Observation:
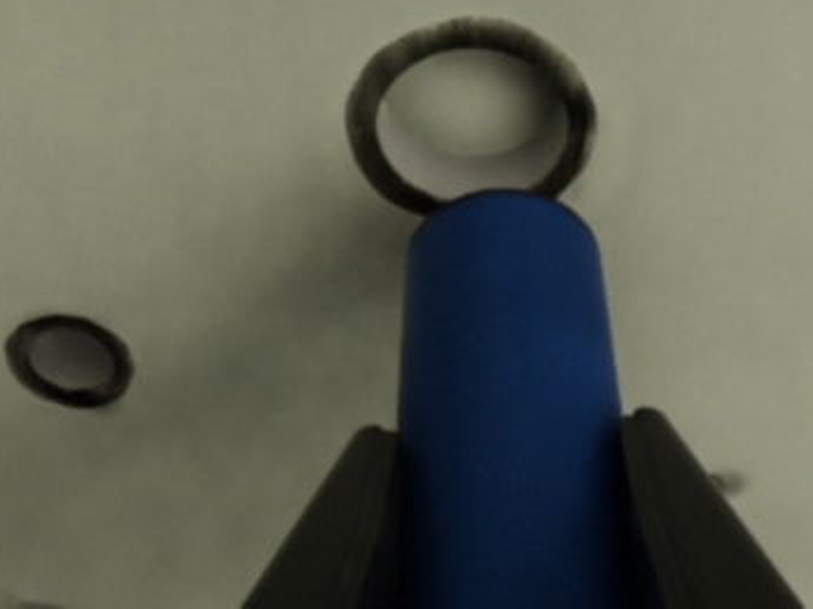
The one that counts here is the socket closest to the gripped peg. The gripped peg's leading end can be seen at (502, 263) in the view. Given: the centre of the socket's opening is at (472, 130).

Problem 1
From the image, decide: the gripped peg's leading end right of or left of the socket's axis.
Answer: Right
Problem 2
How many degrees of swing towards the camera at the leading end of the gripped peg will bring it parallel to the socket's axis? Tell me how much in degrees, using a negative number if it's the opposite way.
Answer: 1
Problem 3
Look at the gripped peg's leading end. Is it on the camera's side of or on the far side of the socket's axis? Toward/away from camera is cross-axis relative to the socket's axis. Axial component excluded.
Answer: Far side
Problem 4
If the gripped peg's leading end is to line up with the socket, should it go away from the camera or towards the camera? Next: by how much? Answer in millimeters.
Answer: Towards, 2 mm
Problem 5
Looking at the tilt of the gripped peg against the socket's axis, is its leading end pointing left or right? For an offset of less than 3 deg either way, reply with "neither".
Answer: neither
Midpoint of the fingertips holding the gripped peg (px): (528, 502)
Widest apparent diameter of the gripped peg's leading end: 196 px
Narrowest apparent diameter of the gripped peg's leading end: 153 px
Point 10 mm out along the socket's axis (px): (472, 199)
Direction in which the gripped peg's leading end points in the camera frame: [0.01, -0.51, 0.86]
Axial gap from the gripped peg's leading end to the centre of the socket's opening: 16 mm
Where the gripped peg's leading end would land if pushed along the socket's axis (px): (498, 144)
